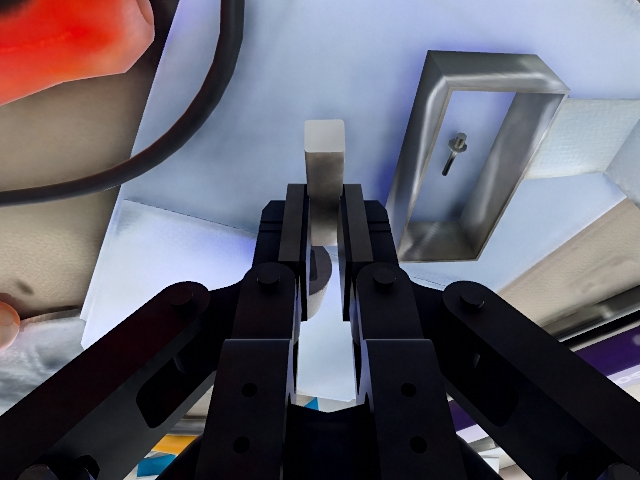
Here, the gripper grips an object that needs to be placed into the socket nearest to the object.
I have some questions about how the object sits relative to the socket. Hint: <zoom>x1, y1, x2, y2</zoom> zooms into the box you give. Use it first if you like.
<zoom>230, 160, 400, 330</zoom>
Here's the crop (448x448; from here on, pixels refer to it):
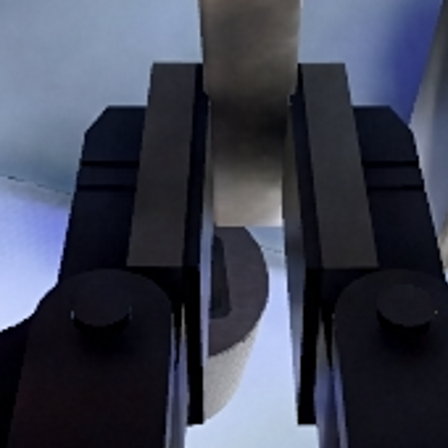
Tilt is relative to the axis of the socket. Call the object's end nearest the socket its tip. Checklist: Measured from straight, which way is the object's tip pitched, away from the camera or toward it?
The tip is pitched 2.3° away from the camera.
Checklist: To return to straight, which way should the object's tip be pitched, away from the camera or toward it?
The tip should be pitched 2.3° toward the camera.
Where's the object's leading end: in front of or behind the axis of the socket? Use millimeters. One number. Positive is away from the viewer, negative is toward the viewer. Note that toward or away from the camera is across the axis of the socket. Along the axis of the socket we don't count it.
3
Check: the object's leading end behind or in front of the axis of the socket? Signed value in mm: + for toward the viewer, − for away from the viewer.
-3
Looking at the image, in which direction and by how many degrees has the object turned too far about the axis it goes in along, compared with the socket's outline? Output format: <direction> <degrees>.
clockwise 6.1
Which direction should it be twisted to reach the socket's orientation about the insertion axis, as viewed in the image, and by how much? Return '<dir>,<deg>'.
counterclockwise,6.1
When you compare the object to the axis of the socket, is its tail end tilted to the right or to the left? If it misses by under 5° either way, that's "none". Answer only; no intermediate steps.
left
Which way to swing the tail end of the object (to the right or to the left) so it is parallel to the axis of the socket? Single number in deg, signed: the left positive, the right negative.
-6.4
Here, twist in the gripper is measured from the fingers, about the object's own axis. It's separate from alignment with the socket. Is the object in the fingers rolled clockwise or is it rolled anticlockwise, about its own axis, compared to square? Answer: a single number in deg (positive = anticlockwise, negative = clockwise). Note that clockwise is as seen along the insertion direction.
0.6
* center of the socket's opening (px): (182, 278)
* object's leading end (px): (249, 192)
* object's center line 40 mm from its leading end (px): (249, 23)
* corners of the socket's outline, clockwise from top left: (142, 247), (214, 242), (222, 309), (148, 315)
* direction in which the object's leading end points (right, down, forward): [0.01, 0.43, 0.90]
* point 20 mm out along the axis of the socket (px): (191, 221)
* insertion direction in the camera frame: [-0.11, 0.45, 0.89]
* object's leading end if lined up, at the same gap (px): (194, 204)
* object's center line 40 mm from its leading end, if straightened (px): (293, 18)
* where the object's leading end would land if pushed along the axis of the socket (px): (230, 267)
